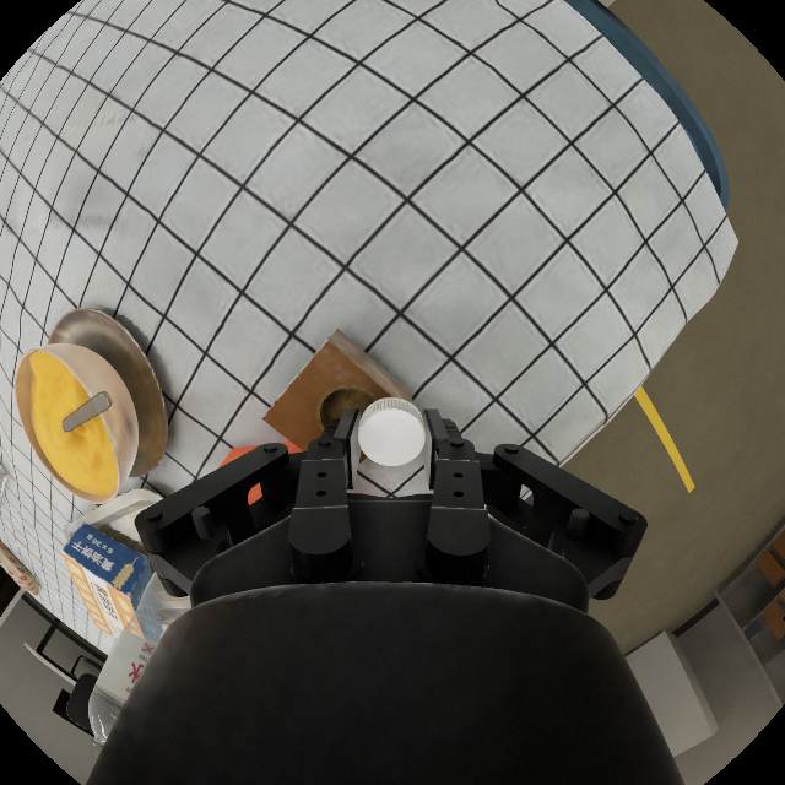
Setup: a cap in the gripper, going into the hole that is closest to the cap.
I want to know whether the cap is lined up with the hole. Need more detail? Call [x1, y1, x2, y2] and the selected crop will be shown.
[270, 250, 540, 520]
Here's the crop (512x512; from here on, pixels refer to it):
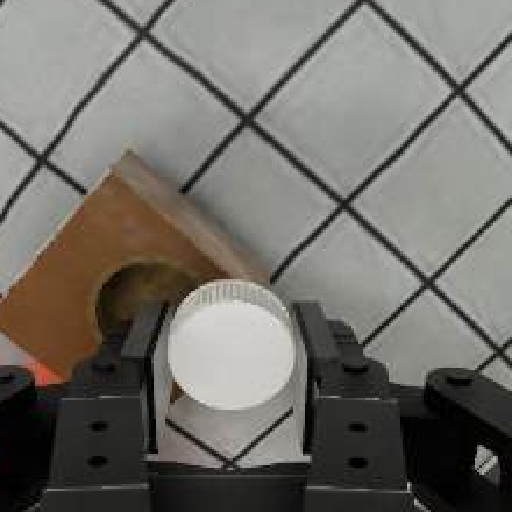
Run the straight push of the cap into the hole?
Not yet. Move the cap 20.5 mm left and 5.7 mm to the far side. Then slide it straight in.
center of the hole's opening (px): x=152, y=315
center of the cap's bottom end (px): x=231, y=334
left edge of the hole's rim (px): x=95, y=307
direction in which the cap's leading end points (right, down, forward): [0.00, -0.36, 0.93]
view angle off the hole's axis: 28°
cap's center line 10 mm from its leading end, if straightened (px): x=231, y=355
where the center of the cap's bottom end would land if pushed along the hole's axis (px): x=231, y=307
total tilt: 2°
